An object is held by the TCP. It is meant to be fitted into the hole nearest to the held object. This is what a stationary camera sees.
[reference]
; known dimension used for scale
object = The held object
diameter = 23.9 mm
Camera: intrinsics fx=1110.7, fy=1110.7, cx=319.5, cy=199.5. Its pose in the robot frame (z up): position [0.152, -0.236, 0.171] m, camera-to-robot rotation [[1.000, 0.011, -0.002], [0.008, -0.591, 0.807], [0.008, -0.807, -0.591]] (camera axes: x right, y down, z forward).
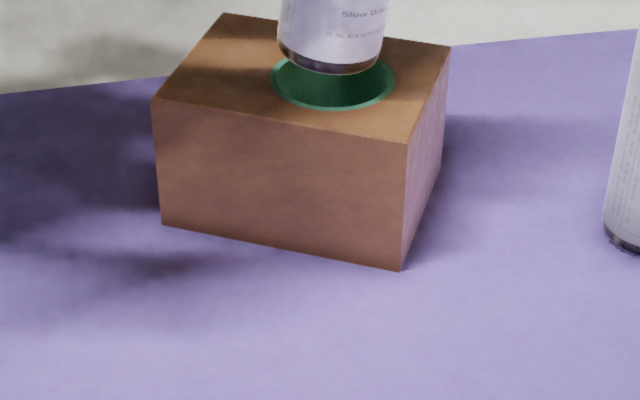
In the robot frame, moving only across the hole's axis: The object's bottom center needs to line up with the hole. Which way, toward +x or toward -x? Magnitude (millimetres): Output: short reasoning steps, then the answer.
Move to the right ≈ 1.4 mm, along [1.00, -0.01, 0.00]
Move further from the camera ≈ 3.0 mm, along [0.01, 1.00, 0.00]
x: 1.4 × 1.0 + 3.0 × 0.01 = 1.4 mm
Answer: +x, 1.4 mm

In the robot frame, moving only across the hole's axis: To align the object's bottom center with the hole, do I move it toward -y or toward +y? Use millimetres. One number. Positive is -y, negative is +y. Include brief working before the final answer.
Move to the right ≈ 1.4 mm, along [1.00, -0.01, 0.00]
Move further from the camera ≈ 3.0 mm, along [0.01, 1.00, 0.00]
y: 1.4 × -0.01 + 3.0 × 1.0 = 3.0 mm
Answer: -3.0

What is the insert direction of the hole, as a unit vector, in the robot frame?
[0.00, 0.00, -1.00]

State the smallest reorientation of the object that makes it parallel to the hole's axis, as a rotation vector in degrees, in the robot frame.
[1, -8, 0]

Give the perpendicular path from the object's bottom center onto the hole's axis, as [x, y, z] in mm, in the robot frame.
[1.4, 3.0, 0.0]

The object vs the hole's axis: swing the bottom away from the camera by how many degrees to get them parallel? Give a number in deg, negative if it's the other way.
1

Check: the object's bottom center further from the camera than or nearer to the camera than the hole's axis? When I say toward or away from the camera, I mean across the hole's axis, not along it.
nearer

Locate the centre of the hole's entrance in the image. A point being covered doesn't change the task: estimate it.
(332, 77)

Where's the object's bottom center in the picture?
(326, 52)

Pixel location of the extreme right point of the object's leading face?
(377, 59)

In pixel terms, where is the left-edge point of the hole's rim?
(276, 77)

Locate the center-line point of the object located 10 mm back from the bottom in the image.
(333, 12)

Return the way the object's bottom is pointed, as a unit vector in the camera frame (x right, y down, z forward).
[-0.15, 0.80, 0.58]

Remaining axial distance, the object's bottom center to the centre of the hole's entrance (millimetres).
8.4 mm

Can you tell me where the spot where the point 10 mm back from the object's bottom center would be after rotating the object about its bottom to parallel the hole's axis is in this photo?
(327, 12)

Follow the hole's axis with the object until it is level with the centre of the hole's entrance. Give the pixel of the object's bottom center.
(326, 84)
